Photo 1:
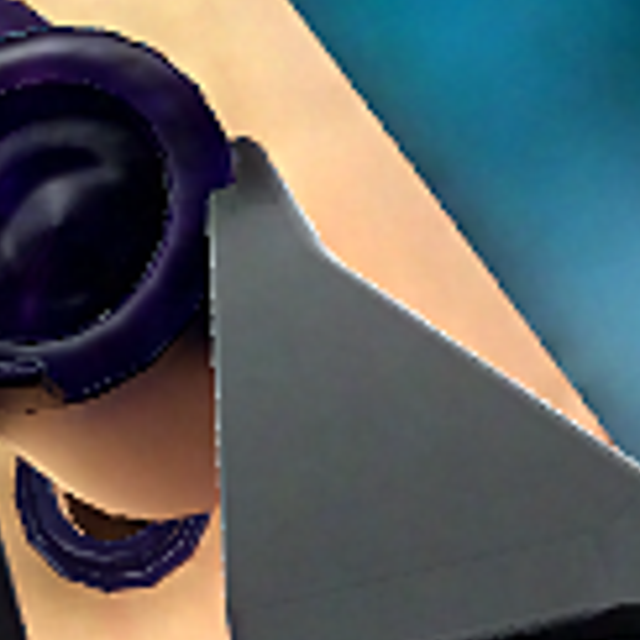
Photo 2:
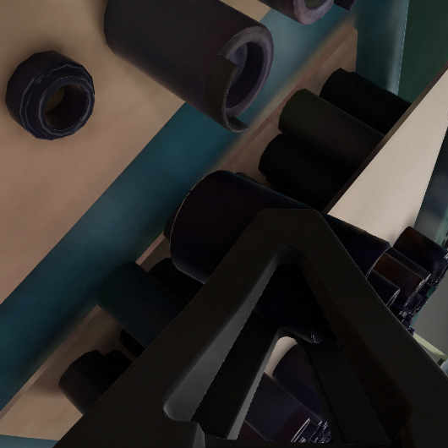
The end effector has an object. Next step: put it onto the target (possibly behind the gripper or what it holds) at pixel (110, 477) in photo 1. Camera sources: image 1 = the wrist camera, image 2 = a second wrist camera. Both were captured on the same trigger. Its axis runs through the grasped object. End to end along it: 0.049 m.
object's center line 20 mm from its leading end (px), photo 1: [112, 293]
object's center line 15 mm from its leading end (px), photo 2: [249, 242]

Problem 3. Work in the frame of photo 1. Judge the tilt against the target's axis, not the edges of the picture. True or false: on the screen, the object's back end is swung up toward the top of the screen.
True
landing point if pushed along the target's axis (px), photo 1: [190, 429]
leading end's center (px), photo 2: [204, 220]

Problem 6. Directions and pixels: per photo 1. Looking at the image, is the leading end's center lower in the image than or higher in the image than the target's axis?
higher

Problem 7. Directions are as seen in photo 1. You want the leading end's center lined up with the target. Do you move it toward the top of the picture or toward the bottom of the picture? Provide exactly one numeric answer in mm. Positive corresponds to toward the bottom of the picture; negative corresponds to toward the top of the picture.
5.4
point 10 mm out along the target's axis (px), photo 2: [89, 124]
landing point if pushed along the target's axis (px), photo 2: [84, 130]
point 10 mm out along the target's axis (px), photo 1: [102, 467]
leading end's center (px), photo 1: [162, 354]
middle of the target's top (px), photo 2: [67, 108]

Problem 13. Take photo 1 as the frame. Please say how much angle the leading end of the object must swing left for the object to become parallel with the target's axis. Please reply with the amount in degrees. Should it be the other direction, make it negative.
9
